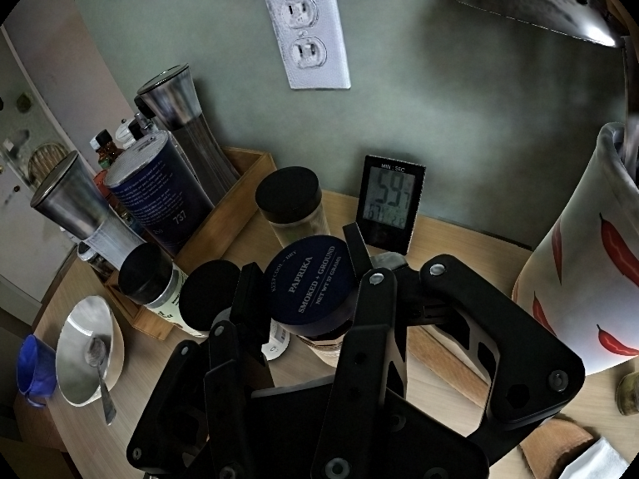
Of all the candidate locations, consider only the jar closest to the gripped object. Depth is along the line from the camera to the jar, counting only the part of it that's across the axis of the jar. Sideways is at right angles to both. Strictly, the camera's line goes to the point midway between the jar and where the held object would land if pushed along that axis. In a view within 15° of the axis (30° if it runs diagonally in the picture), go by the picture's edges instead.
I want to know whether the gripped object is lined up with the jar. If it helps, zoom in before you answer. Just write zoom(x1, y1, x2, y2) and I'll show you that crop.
zoom(230, 210, 390, 370)
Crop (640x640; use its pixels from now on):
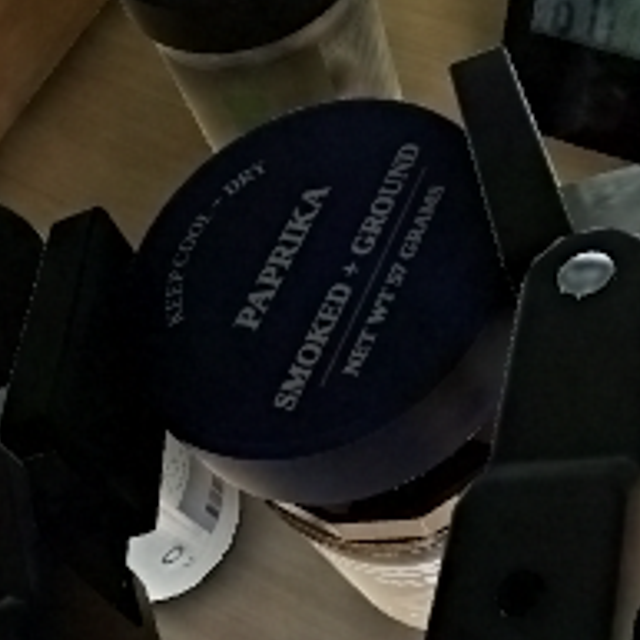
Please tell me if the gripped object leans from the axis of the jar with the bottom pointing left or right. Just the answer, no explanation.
Right
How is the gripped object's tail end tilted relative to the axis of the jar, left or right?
Left
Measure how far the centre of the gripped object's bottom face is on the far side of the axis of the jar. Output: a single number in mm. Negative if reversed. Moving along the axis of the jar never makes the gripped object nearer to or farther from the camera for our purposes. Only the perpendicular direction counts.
2
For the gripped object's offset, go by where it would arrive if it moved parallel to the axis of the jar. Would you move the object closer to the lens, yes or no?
Yes
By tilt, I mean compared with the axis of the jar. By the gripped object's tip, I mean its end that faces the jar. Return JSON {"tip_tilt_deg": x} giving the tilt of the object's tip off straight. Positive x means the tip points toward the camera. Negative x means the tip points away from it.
{"tip_tilt_deg": 11}
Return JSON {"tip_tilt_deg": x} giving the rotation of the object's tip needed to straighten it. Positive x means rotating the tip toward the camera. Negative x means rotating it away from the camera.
{"tip_tilt_deg": -11}
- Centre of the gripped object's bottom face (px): x=343, y=317
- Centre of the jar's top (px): x=372, y=367
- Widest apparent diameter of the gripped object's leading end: 400 px
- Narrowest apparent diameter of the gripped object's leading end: 314 px
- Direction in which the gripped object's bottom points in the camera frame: [0.37, 0.64, 0.68]
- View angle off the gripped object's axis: 39 degrees
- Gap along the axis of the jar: 13 mm
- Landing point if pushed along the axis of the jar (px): x=363, y=358
